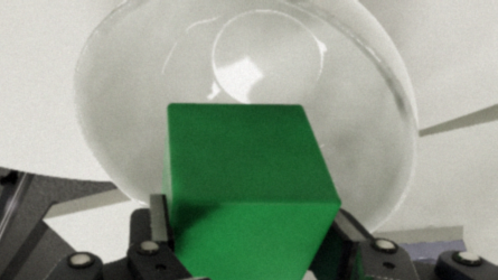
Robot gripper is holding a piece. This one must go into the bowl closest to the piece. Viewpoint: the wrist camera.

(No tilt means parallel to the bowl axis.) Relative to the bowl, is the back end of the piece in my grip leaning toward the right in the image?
Yes
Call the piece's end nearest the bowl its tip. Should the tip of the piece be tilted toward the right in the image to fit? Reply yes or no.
yes
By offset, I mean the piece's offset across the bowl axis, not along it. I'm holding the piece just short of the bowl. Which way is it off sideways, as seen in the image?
Right.
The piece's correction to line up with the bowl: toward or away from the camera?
Away
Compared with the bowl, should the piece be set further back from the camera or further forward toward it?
Further back
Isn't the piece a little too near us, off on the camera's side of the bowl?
Yes
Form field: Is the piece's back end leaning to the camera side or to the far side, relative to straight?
The back end leans 10° to the camera side.
